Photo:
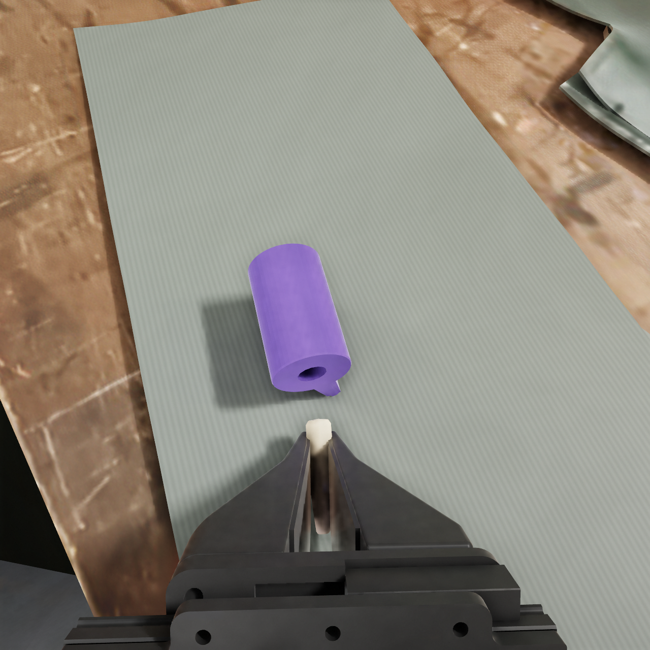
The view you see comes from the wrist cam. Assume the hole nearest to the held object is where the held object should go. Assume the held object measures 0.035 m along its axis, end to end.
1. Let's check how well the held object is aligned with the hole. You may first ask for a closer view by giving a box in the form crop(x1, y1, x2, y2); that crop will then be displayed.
crop(190, 320, 430, 560)
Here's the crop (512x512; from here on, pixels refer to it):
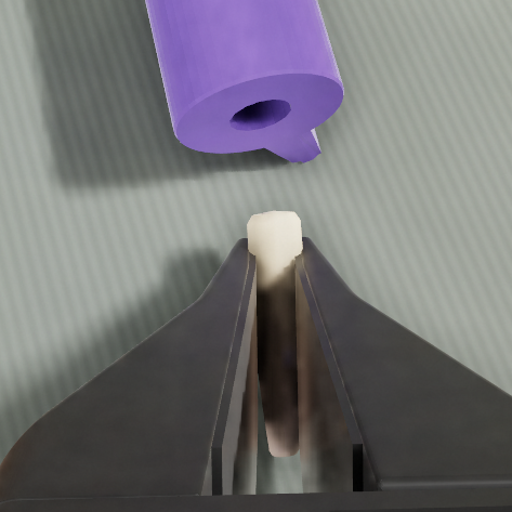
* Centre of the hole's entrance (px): (260, 115)
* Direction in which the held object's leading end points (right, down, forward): [-0.07, -0.97, 0.22]
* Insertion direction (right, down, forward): [-0.24, -0.85, 0.47]

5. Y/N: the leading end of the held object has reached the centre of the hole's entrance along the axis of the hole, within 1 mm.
No
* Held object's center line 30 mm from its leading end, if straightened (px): (323, 410)
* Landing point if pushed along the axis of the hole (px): (253, 132)

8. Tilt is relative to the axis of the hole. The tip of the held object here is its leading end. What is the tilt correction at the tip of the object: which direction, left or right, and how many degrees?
Left, 11°

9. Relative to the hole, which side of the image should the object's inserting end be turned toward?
Left

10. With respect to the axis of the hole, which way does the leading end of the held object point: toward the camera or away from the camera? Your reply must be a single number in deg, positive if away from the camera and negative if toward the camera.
-16

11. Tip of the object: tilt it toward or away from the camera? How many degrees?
Away, 16°

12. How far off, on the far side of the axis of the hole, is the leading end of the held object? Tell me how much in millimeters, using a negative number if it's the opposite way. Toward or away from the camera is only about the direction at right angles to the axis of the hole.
6

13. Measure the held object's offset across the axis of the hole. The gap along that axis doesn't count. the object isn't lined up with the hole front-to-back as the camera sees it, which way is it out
back, away from the camera
